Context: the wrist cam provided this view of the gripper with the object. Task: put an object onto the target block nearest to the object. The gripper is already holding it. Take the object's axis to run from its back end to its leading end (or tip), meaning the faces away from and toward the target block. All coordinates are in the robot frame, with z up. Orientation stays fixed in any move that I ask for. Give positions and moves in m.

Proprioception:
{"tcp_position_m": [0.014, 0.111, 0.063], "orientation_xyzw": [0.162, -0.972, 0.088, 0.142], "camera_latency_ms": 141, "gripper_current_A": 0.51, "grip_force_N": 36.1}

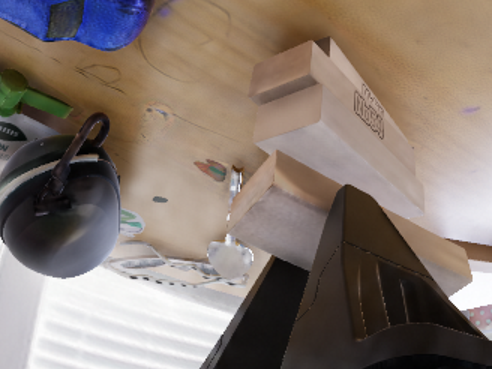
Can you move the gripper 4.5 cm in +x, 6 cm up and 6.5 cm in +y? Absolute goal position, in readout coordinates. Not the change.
[0.059, 0.176, 0.123]
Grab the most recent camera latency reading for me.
141 ms
